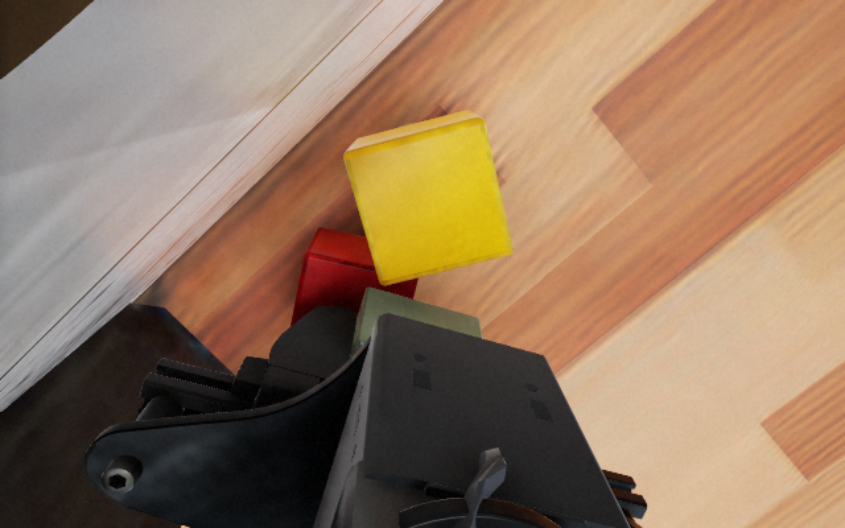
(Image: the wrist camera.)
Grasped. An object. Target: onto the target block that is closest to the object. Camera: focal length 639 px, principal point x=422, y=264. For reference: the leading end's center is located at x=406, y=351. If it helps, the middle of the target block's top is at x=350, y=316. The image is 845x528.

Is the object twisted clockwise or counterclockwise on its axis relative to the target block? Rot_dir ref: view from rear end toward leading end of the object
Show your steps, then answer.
Across its leading end, its midline runs from x=350, y=336 to x=461, y=366
Matched to the target block, that would run from x=350, y=339 to x=462, y=362
So it's rolled about 4° clockwise
So: Clockwise

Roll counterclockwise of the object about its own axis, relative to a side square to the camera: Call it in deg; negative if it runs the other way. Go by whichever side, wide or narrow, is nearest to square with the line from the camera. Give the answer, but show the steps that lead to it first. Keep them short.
Across its leading end, its midline runs from x=350, y=336 to x=461, y=366
Square to the camera, that would run from x=348, y=349 to x=464, y=353
So it's rolled about 15° clockwise
So: -15

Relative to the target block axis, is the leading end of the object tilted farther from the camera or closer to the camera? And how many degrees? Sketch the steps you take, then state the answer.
If it were straight, the object would be seen about 24° from end-on
It's seen about 29° from end-on
Its rear end leans 29 - 24 = 5° farther from the camera, so its leading end points closer to the camera
So: Closer, 5°

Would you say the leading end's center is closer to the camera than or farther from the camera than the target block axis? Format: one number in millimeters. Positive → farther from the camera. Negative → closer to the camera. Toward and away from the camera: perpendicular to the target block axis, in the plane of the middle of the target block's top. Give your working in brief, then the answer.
Leading end at x=406, y=351, target block at x=350, y=316
Gap along the axis ≈ 8.2 mm
Pushed straight on, it lands at x=406, y=338
Its miss has a component of 17.3 px farther from the camera
Scale that way ≈ 3.53 px/mm
Offset = 17.3 / 3.53 = 4.9 mm
So: 4.9
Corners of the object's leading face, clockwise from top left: x=366, y=285, x=480, y=317, x=443, y=412, x=336, y=384
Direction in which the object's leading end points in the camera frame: [-0.01, -0.36, 0.93]
